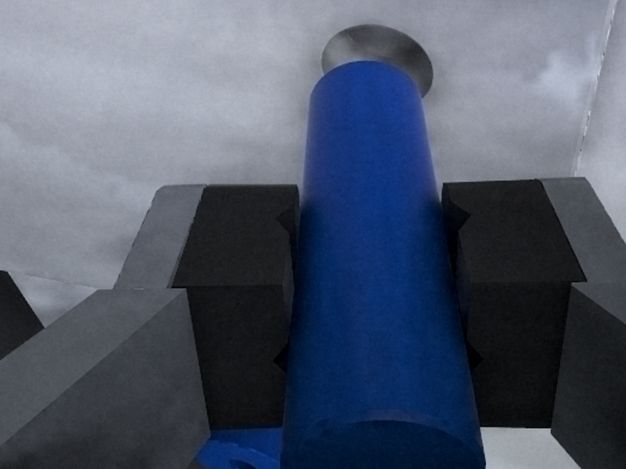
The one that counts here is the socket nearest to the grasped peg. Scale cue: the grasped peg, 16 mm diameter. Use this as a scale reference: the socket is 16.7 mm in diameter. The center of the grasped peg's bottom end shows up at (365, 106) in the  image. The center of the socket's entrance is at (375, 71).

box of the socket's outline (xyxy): [321, 25, 431, 111]
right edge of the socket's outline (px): (430, 86)
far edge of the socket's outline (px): (365, 109)
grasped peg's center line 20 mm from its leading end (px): (369, 207)
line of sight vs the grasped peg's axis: 36°
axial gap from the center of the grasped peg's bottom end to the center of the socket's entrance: 7.9 mm
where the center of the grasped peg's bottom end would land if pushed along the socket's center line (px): (375, 71)

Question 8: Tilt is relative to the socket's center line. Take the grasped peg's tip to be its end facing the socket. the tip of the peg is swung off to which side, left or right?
left

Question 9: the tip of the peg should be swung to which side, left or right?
right

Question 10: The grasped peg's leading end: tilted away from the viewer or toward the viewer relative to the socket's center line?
away

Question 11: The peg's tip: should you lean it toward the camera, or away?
toward

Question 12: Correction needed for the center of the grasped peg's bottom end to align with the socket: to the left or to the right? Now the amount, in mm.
right, 0.1 mm
